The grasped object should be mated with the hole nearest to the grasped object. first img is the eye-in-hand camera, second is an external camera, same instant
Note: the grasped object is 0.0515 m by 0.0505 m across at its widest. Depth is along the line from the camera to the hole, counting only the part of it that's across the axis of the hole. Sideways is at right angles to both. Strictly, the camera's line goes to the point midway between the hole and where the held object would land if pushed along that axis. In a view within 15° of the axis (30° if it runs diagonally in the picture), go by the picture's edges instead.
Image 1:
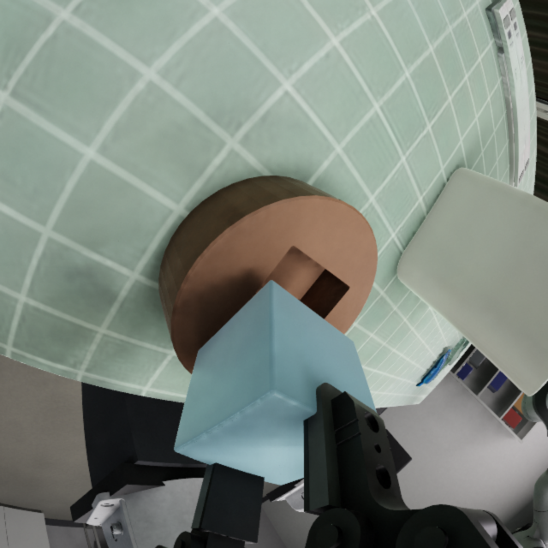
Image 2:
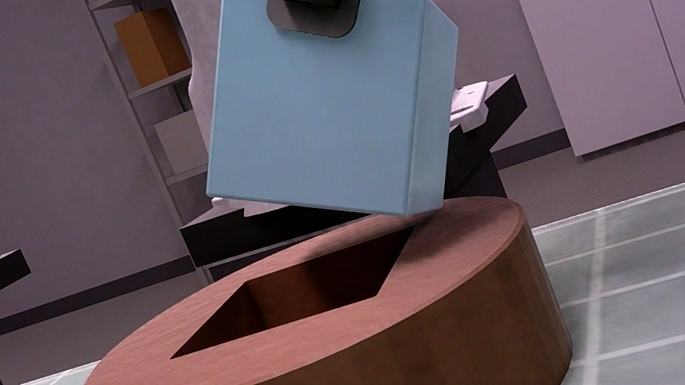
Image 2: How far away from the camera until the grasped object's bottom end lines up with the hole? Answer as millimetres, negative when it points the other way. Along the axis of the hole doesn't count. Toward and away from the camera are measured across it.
-7.4
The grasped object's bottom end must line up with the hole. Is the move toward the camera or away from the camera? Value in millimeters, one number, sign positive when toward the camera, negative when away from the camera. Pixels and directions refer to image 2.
7.4
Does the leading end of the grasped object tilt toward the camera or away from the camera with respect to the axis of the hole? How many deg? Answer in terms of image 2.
4° toward
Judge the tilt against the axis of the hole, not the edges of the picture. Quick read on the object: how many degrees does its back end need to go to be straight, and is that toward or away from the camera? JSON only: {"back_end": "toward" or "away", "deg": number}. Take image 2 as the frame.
{"back_end": "toward", "deg": 4}
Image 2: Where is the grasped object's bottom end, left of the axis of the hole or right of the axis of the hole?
right
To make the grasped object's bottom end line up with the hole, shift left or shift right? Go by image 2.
left
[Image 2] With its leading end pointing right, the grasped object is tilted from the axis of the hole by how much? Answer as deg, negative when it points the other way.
-27
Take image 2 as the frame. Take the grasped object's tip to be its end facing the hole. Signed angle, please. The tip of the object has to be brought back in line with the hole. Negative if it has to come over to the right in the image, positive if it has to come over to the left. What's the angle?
-27°
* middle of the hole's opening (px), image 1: [291, 312]
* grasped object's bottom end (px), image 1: [275, 347]
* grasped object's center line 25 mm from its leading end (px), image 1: [276, 392]
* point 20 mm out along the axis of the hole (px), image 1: [313, 338]
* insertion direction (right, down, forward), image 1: [-0.46, -0.51, 0.72]
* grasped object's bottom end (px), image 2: [332, 203]
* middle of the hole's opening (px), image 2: [301, 287]
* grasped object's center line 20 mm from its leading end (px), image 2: [338, 127]
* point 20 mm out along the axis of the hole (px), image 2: [271, 217]
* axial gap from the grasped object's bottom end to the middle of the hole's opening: 16.1 mm
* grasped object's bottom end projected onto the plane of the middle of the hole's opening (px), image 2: [355, 258]
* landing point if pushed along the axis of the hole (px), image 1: [259, 325]
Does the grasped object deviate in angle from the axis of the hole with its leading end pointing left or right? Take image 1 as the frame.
right
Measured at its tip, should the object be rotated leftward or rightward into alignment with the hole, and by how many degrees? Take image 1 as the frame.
Leftward, 21°
